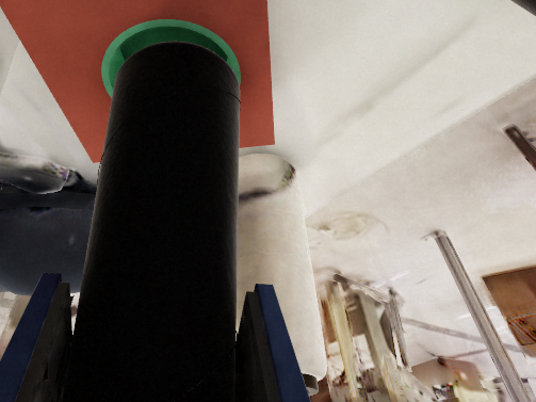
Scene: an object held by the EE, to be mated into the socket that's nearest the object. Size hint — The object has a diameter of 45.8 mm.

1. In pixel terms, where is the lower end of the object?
(177, 87)

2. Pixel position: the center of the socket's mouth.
(171, 80)

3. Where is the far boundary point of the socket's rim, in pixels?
(168, 123)

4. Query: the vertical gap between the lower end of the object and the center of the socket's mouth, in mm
3.0

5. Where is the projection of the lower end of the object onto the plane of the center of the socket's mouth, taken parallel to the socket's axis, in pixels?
(178, 82)

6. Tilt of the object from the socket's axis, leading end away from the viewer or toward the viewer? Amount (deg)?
1 degree toward

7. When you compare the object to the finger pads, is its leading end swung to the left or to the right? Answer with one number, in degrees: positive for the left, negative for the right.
-1

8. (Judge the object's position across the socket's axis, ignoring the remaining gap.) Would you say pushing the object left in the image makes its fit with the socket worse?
No

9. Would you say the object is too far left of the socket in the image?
No

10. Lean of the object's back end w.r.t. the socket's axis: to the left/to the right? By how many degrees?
1 degree left

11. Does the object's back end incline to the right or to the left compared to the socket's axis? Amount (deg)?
1 degree left
